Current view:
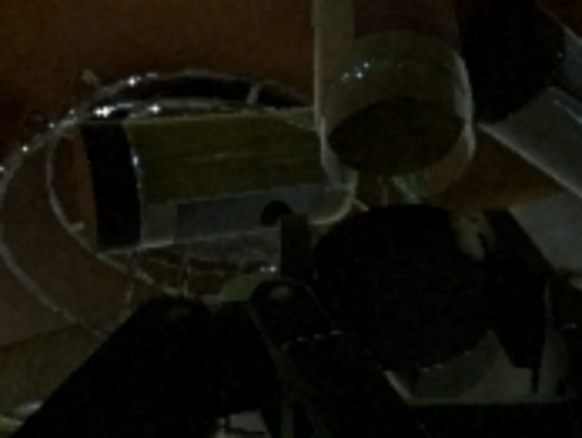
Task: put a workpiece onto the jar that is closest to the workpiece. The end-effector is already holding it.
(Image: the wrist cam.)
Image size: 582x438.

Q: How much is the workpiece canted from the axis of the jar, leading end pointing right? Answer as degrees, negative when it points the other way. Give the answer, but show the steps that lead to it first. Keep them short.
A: Leading end at (397, 273)
10 mm back along its center line: (402, 304)
If it were straight, that would be at (400, 309)
The difference has a component of 2.3 px right
At about 4.41 px/mm, that's 2.3 / 4.41 = 0.5 mm
Its back end leans asin(0.5 / 10) = 3° that way, so its leading end points left
Answer: -3

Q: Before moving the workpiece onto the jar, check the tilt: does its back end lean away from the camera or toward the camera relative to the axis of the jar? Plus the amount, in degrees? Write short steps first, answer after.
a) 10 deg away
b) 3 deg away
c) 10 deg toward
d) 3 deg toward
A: Leading end at (397, 273)
10 mm back along its center line: (402, 304)
If it were straight, that would be at (400, 309)
The difference has a component of 3.8 px toward the camera
At about 2.23 px/mm, that's 3.8 / 2.23 = 1.7 mm
Its back end leans asin(1.7 / 10) = 10° that way, so its leading end points away from the camera
Answer: c

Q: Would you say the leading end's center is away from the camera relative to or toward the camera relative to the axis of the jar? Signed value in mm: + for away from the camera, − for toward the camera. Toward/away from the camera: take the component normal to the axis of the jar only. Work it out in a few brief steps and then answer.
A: Leading end at (397, 273), jar at (394, 130)
Gap along the axis ≈ 45.0 mm
Pushed straight on, it lands at (384, 137)
Its miss has a component of 4.8 px away from the camera
Scale that way ≈ 2.6 px/mm
Offset = 4.8 / 2.6 = 1.8 mm
Answer: 1.8

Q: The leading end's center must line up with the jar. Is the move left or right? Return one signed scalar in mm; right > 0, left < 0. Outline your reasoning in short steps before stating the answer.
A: Leading end at (397, 273), jar at (394, 130)
Gap along the axis ≈ 45.0 mm
Pushed straight on, it lands at (384, 137)
Its miss has a component of 11.1 px left
Scale that way ≈ 3.7 px/mm
Offset = 11.1 / 3.7 = 3.0 mm
Answer: 3.0
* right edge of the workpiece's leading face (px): (490, 260)
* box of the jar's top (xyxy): [326, 77, 464, 176]
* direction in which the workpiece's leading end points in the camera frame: [-0.02, -0.71, 0.70]
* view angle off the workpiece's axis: 47 deg
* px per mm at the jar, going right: 3.7
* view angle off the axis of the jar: 45 deg
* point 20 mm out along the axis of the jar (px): (400, 186)
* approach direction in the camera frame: [0.00, -0.82, 0.57]
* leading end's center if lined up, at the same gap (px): (409, 267)
